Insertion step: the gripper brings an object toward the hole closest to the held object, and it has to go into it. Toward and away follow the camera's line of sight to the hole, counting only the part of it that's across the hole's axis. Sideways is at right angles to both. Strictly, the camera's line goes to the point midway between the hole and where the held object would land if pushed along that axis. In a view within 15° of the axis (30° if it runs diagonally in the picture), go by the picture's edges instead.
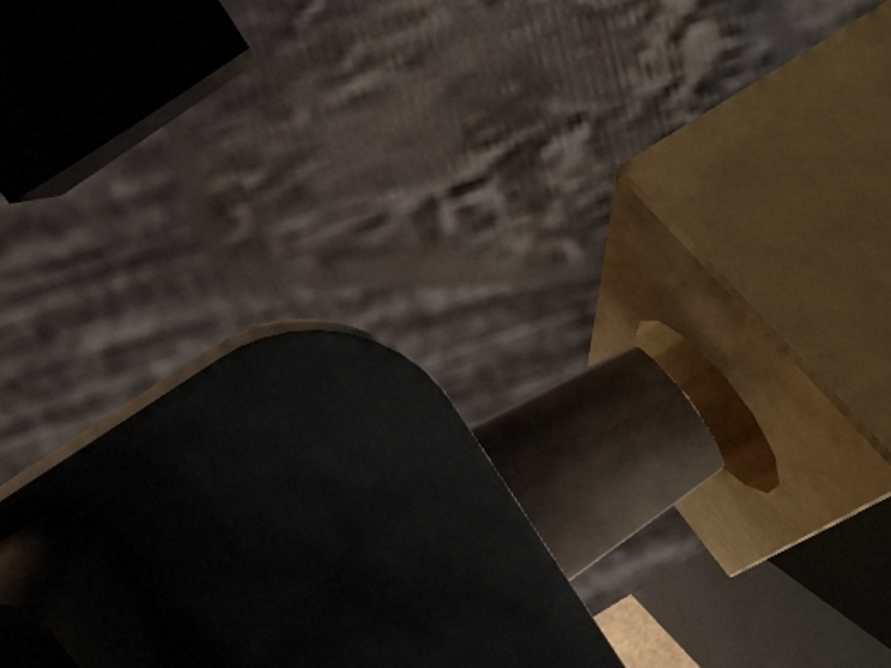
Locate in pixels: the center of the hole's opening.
(702, 404)
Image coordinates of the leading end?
(689, 397)
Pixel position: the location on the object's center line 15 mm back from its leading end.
(584, 461)
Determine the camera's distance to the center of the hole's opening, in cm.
12.1 cm
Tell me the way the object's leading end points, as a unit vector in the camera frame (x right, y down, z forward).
[0.83, -0.55, -0.09]
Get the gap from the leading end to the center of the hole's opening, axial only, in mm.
3.1
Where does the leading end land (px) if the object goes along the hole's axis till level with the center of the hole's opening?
(710, 384)
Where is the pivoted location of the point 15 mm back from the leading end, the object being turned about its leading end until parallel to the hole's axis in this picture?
(586, 461)
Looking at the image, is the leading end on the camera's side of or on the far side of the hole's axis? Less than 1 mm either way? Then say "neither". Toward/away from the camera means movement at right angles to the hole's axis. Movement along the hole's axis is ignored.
Camera's side
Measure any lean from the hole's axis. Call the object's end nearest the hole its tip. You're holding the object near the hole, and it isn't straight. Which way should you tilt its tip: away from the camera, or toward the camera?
away
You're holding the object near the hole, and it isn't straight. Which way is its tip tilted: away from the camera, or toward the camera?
toward
